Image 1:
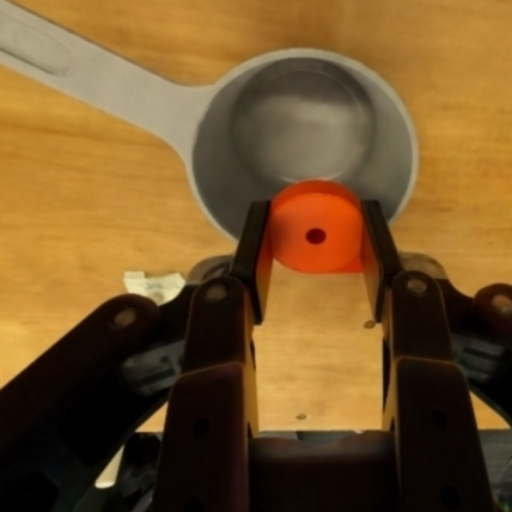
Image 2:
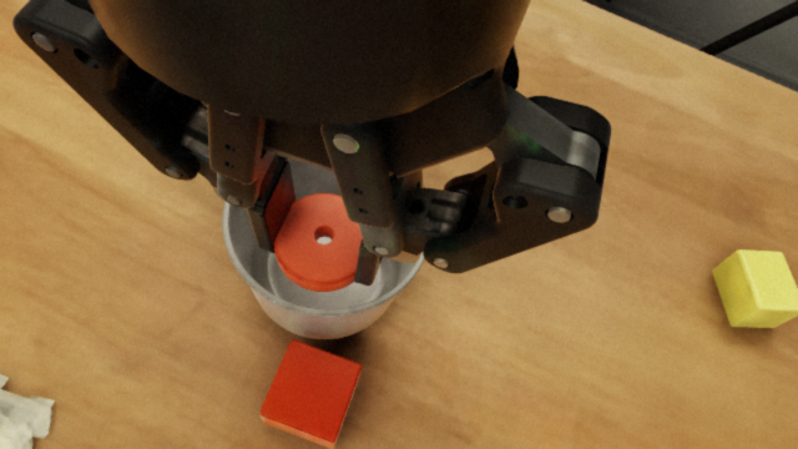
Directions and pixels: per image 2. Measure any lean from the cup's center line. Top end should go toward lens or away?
away
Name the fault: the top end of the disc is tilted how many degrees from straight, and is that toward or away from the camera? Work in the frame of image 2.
3.2 degrees toward the camera
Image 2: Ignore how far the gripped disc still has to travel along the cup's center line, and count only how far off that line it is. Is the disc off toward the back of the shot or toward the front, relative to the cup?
Toward the front
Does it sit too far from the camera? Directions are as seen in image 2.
No.
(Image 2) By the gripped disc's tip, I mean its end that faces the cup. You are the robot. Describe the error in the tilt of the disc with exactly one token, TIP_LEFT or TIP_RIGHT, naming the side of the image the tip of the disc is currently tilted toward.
TIP_RIGHT
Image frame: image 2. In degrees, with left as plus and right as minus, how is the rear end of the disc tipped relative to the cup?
+2.5°
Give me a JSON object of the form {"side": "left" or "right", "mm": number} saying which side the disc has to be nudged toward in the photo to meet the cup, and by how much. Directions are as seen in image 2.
{"side": "right", "mm": 1.4}
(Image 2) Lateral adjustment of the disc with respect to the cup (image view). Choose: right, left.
Right
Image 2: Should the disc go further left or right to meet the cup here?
right
